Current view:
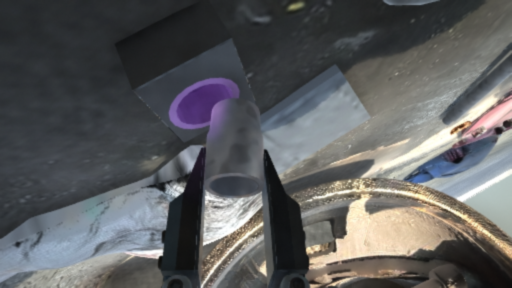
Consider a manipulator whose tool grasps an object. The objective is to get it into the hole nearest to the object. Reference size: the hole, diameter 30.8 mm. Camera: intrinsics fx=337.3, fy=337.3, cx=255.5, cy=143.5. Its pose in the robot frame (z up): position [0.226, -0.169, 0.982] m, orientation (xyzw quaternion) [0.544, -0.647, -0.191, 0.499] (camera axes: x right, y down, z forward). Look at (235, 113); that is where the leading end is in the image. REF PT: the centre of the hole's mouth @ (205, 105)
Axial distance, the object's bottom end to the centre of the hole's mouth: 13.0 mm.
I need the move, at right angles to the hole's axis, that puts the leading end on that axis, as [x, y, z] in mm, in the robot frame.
[-3.8, 11.2, 0.0]

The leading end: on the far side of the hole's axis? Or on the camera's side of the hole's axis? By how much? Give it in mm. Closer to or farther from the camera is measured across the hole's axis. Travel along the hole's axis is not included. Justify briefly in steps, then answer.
Leading end at (235, 113), hole at (205, 105)
Gap along the axis ≈ 13.0 mm
Pushed straight in, it lands at (225, 94)
Its miss has a component of 0.6 px towards the camera
Scale that way ≈ 1.13 px/mm
Offset = 0.6 / 1.13 = 0.5 mm
=> 0.5 mm to the camera's side

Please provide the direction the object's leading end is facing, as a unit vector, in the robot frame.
[0.00, -0.43, -0.90]

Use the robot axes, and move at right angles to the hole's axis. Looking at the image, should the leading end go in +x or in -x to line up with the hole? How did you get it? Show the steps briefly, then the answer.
Move right ≈ -11.8 mm, along [0.28, -0.96, 0.00]
Move away from the camera ≈ 0.5 mm, along [-0.96, -0.28, 0.00]
x: -11.8 × 0.28 + 0.5 × -0.96 = -3.8 mm
=> -x

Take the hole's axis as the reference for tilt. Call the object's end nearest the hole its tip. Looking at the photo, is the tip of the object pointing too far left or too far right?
It's pointing too far right.

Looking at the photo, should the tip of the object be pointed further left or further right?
It should be pointed further left.

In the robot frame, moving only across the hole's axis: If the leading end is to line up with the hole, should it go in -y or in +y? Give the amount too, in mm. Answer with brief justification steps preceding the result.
Move right ≈ -11.8 mm, along [0.28, -0.96, 0.00]
Move away from the camera ≈ 0.5 mm, along [-0.96, -0.28, 0.00]
y: -11.8 × -0.96 + 0.5 × -0.28 = 11.2 mm
=> 11.2 mm +y

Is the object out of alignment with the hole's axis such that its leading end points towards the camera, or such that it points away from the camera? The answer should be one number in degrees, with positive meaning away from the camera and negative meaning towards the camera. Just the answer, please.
+8

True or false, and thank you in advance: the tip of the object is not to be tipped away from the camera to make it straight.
True
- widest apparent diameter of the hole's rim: 60 px
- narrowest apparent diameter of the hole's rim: 35 px
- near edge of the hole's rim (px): (195, 88)
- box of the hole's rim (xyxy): [176, 83, 232, 124]
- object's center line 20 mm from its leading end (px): (235, 147)
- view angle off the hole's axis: 55°
